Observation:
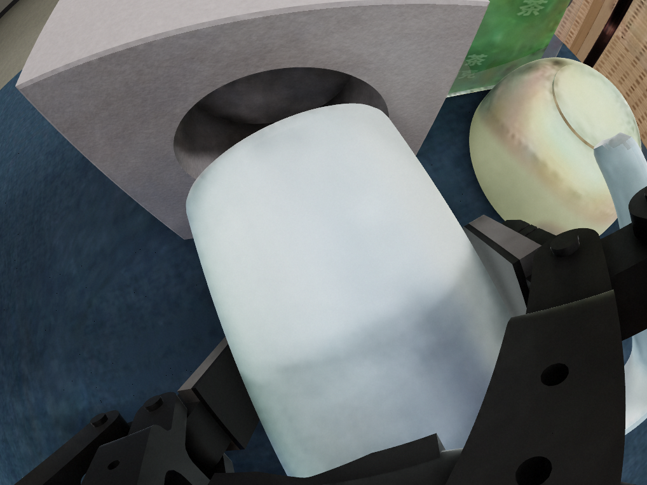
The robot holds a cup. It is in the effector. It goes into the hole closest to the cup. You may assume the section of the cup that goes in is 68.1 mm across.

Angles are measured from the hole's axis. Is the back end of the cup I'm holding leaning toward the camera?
No.
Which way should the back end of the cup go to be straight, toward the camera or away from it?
Toward the camera, by 9°.
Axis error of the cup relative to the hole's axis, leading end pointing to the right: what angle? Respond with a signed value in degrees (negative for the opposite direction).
-14
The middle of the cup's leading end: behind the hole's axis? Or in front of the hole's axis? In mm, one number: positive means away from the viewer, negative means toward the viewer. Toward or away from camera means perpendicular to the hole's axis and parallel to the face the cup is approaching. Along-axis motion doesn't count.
-5
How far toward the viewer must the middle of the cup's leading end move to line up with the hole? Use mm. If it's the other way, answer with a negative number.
-5
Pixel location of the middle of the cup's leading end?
(287, 164)
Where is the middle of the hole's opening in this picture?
(284, 146)
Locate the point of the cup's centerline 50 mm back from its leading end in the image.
(363, 324)
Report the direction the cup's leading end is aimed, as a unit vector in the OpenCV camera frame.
[-0.42, -0.87, 0.27]
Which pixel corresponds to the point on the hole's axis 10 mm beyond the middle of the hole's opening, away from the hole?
(289, 174)
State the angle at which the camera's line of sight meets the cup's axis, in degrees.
71 deg
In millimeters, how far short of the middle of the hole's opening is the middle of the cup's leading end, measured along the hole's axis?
10 mm
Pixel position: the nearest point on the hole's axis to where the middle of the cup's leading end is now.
(288, 172)
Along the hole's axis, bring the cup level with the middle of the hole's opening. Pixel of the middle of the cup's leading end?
(282, 137)
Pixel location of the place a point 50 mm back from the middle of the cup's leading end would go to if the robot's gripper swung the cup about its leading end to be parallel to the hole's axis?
(320, 342)
